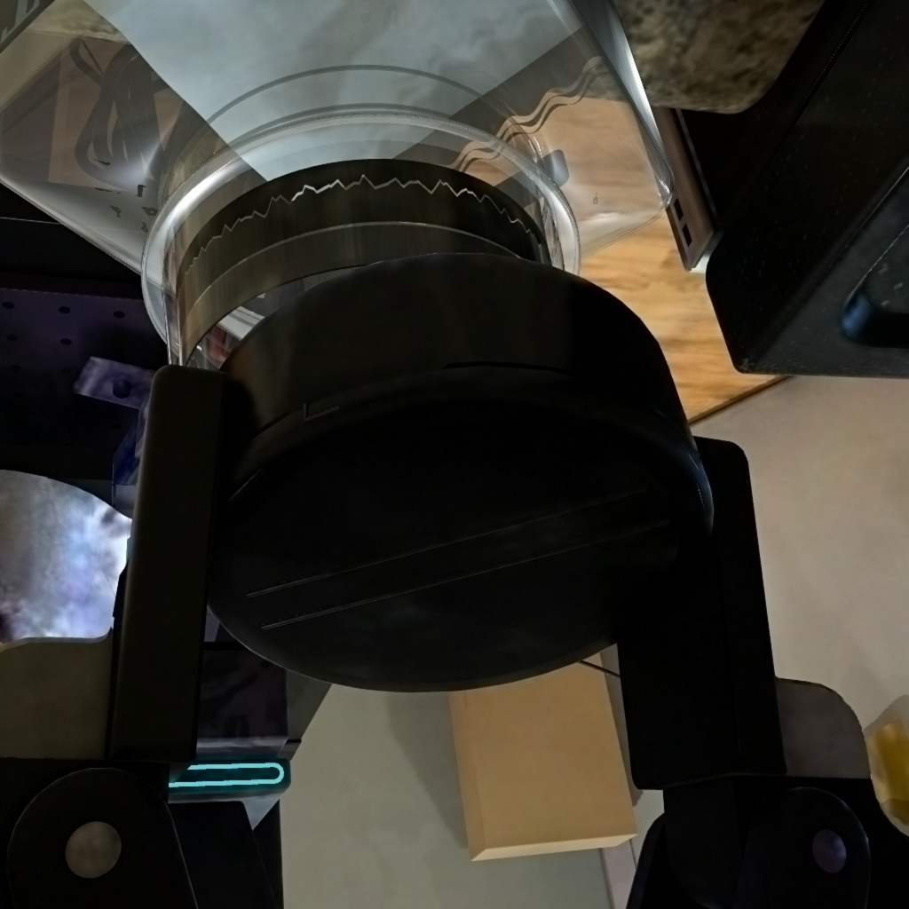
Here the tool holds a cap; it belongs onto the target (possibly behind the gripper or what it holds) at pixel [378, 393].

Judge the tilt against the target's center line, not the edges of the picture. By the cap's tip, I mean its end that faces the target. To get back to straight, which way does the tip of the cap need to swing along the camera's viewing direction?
Toward the camera

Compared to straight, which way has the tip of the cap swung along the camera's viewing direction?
Away from the camera

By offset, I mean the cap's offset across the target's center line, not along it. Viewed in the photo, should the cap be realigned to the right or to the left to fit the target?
Left

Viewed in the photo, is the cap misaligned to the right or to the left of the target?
Right
